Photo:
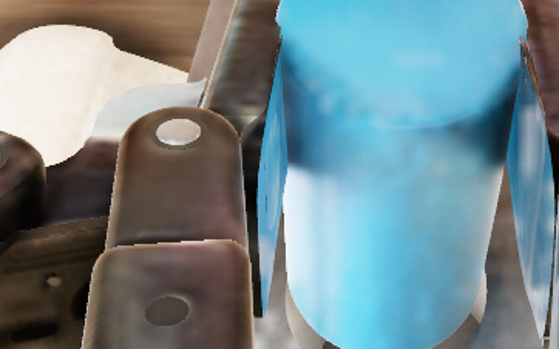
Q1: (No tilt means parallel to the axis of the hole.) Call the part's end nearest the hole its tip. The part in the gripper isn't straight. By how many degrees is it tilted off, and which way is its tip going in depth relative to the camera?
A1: 2.6°, tip toward the camera

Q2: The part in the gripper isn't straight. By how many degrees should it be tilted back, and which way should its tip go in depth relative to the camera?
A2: 2.6°, tip away from the camera

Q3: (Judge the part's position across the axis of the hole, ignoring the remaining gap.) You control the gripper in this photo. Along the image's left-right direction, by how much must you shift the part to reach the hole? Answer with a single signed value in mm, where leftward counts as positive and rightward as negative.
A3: +0.6 mm

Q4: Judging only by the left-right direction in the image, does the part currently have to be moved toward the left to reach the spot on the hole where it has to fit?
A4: Yes

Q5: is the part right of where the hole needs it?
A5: yes

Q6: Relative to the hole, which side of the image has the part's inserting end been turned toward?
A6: Left

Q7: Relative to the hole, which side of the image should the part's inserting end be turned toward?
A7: Right

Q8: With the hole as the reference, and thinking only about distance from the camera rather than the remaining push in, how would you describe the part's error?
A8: Further from the camera than the target

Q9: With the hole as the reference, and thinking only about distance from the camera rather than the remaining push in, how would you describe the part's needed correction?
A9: Closer to the camera

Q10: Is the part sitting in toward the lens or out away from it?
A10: out
